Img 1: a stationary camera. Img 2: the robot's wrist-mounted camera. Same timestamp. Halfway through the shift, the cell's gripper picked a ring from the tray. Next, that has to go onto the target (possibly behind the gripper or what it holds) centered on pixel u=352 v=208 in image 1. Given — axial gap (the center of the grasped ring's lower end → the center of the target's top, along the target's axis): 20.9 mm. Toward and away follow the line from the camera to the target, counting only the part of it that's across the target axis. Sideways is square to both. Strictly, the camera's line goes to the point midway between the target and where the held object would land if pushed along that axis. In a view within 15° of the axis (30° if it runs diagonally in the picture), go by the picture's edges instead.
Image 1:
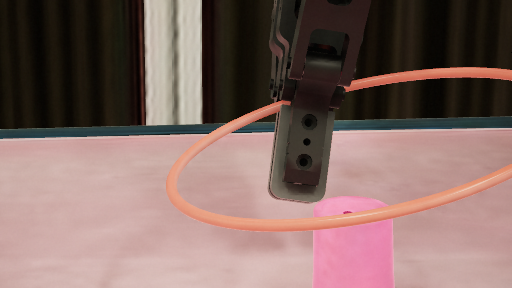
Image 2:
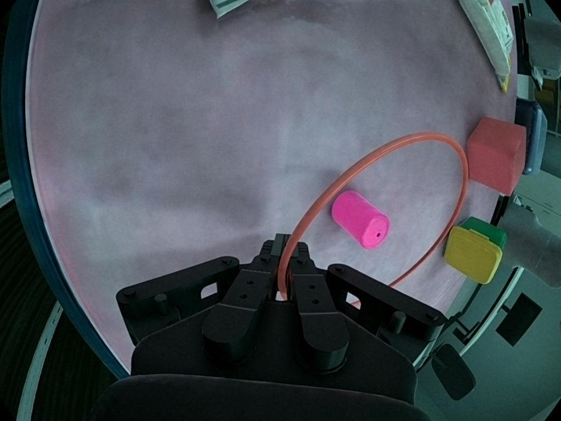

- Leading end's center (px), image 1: (366, 144)
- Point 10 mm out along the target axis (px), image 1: (353, 181)
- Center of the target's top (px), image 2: (376, 232)
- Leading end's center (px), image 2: (388, 242)
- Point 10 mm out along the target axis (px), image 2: (385, 239)
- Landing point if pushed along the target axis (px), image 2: (368, 227)
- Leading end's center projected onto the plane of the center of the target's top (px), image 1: (364, 199)
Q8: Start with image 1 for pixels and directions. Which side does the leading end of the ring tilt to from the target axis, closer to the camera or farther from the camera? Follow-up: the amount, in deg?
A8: 3° farther
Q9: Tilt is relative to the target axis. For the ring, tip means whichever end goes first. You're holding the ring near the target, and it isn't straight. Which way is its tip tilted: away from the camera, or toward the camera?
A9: away
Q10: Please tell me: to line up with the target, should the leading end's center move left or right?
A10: Left
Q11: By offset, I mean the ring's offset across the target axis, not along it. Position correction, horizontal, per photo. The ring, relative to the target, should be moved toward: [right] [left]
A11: Left
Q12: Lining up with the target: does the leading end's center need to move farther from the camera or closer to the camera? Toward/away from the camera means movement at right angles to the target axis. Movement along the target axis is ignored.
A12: Closer
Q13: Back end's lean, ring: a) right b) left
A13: b
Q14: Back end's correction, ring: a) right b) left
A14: a
